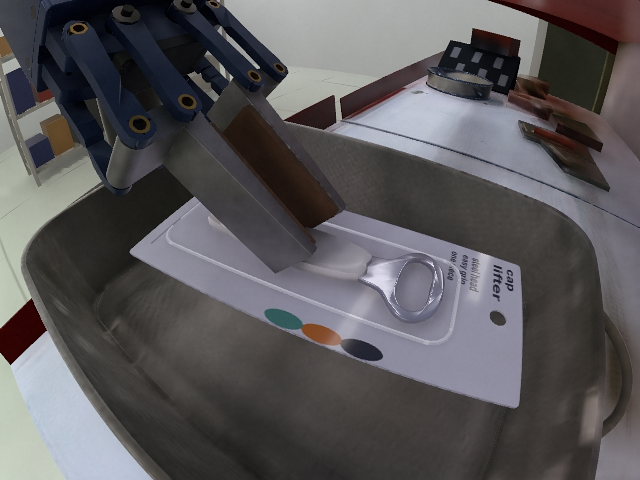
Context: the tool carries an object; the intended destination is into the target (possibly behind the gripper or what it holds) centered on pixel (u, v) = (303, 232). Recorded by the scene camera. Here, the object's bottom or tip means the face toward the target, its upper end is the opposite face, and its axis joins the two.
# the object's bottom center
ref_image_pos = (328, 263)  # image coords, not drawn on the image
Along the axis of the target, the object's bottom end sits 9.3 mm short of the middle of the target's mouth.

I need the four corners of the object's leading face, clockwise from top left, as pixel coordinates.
(128, 253), (221, 177), (519, 267), (517, 409)
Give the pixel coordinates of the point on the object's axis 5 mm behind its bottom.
(329, 254)
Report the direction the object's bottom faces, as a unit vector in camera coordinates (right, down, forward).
[-0.04, 0.75, 0.66]
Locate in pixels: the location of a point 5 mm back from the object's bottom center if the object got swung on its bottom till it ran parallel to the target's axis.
(329, 253)
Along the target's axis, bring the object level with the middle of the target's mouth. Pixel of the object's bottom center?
(327, 279)
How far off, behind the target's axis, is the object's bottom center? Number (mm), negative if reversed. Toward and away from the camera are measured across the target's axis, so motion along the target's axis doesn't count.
-30.4
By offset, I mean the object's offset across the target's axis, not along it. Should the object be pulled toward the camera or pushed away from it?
pushed
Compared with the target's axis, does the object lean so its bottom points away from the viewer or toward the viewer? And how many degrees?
0°
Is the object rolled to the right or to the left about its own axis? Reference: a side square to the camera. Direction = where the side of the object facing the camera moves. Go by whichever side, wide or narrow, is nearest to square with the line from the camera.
left
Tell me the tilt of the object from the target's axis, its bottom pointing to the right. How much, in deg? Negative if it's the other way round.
-2
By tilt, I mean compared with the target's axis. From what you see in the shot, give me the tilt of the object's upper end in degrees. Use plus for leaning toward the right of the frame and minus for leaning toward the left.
2°
